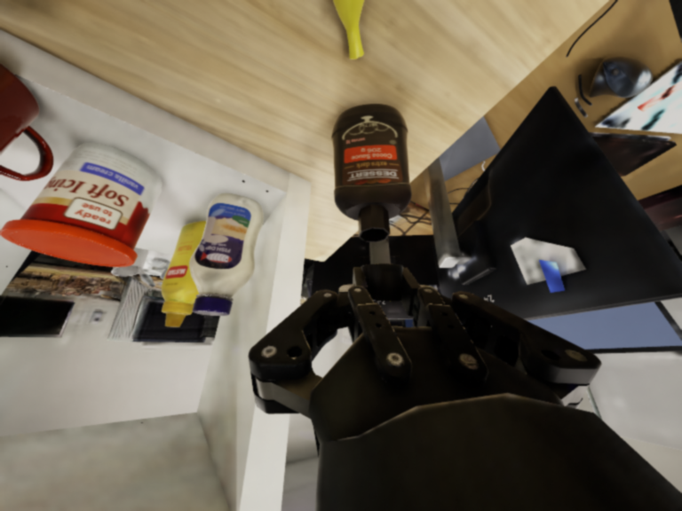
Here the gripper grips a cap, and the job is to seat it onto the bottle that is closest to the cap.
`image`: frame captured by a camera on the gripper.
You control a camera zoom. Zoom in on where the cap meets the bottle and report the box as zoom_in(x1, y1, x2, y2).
zoom_in(330, 220, 430, 320)
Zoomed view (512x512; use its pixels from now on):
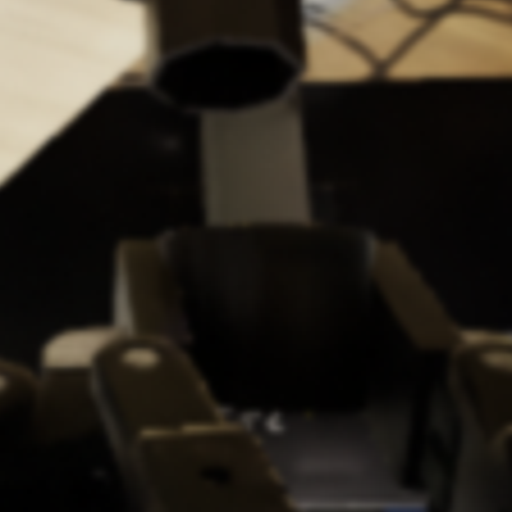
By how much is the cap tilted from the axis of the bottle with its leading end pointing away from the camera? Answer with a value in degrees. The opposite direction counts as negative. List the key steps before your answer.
If it were straight, the cap would be seen about 69° from end-on
It's seen about 83° from end-on
Its rear end leans 83 - 69 = 14° away from the camera, so its leading end points towards the camera
Final answer: -14
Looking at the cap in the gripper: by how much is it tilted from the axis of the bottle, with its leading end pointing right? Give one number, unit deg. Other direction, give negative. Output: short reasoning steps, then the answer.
Leading end at (263,236)
20 mm back along its center line: (266,368)
If it were straight, that would be at (271,364)
The difference has a component of 4.9 px left
At about 6.92 px/mm, that's 4.9 / 6.92 = 0.7 mm
Its rear end leans asin(0.7 / 20) = 2° that way, so its leading end points right
Final answer: 2
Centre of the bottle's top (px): (225,78)
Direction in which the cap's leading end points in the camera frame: [0.01, -0.98, 0.18]
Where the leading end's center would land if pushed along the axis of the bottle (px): (253,77)
